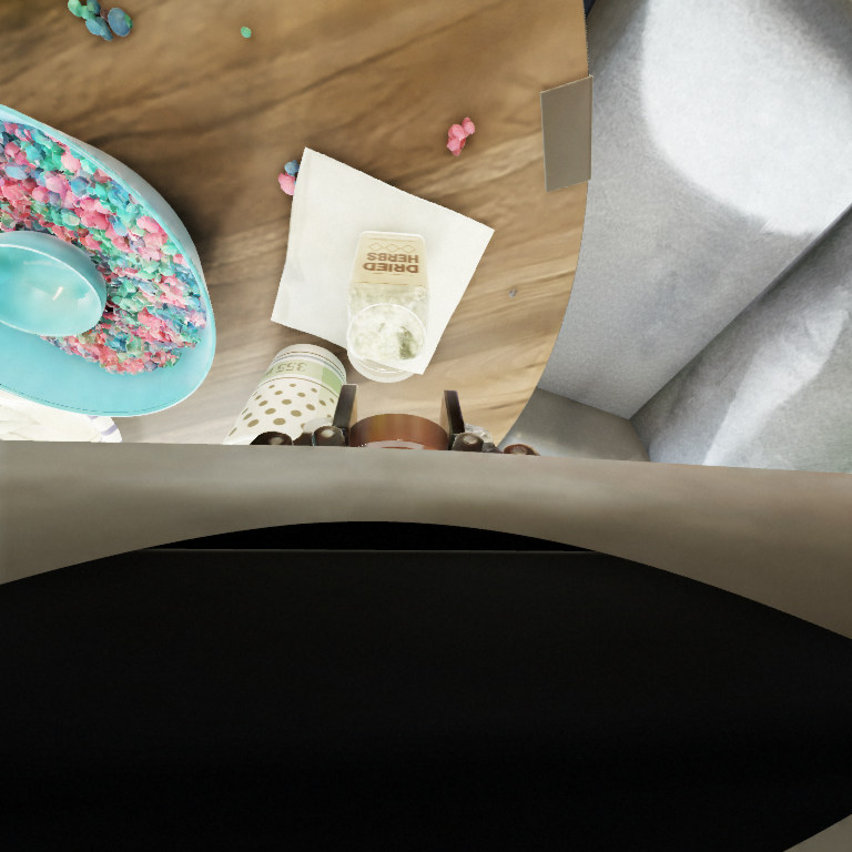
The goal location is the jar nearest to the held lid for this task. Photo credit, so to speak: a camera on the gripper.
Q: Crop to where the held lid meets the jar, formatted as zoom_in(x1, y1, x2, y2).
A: zoom_in(250, 310, 490, 550)
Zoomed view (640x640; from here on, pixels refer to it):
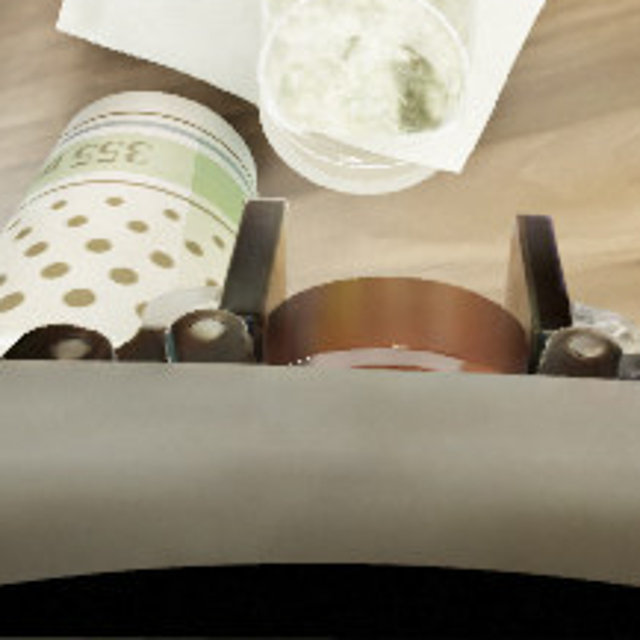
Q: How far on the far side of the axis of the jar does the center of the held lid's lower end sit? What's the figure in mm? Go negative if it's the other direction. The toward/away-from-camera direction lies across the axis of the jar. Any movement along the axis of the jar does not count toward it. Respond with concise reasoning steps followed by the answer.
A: Leading end at [395, 346], jar at [363, 112]
Gap along the axis ≈ 40.7 mm
Pushed straight on, it lands at [398, 196]
Its miss has a component of 82.6 px to the far side
Scale that way ≈ 4.33 px/mm
Offset = 82.6 / 4.33 = 19.1 mm
Answer: +19.1
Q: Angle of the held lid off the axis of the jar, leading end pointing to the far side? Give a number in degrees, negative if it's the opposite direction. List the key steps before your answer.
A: If it were straight, the held lid would be seen about 46° from end-on
It's seen about 61° from end-on
Its back end leans 61 - 46 = 15° to the far side, so its leading end points to the near side
Answer: -15
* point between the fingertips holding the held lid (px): [397, 247]
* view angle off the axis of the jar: 34°
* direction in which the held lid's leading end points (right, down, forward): [0.01, -0.86, 0.51]
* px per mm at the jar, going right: 5.5
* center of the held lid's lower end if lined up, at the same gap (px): [355, 259]
